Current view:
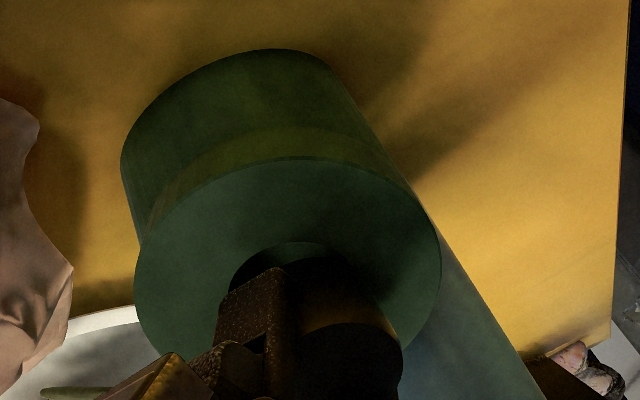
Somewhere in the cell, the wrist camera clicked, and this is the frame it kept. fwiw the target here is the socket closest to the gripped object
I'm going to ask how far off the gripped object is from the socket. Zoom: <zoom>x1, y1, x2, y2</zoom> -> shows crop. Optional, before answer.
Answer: <zoom>140, 100, 440, 400</zoom>
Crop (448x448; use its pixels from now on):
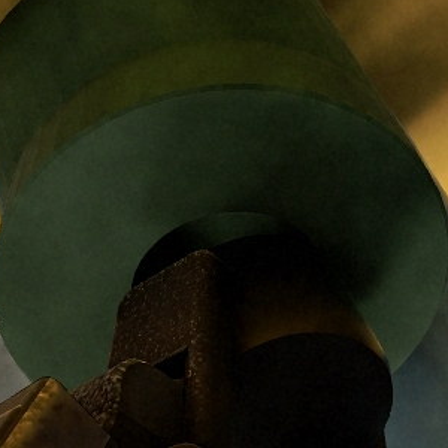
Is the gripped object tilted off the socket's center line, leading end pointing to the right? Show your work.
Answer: Leading end at (252, 317)
20 mm back along its center line: (280, 387)
If it were straight, that would be at (266, 397)
The difference has a component of 14.9 px to the right
At about 5.87 px/mm, that's 14.9 / 5.87 = 2.5 mm
Its rear end leans asin(2.5 / 20) = 7° that way, so its leading end points to the left
So: No
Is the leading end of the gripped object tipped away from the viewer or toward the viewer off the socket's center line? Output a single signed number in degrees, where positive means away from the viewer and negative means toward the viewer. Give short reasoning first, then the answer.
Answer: If it were straight, the gripped object would be seen about 43° from end-on
It's seen about 40° from end-on
Its rear end leans 43 - 40 = 3° toward the viewer, so its leading end points away from the viewer
So: 3
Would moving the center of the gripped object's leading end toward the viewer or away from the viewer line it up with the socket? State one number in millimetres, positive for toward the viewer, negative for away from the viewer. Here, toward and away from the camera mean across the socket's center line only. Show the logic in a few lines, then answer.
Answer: Leading end at (252, 317), socket at (230, 293)
Gap along the axis ≈ 3.8 mm
Pushed straight in, it lands at (249, 303)
Its miss has a component of 14.0 px away from the viewer
Scale that way ≈ 3.89 px/mm
Offset = 14.0 / 3.89 = 3.6 mm
So: 3.6
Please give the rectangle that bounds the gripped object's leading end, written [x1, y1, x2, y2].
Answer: [155, 233, 343, 392]
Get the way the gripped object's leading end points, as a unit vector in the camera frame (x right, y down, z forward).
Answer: [-0.26, -0.41, 0.87]
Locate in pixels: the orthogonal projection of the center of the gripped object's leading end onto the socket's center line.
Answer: (232, 306)
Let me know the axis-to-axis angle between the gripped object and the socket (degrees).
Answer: 8
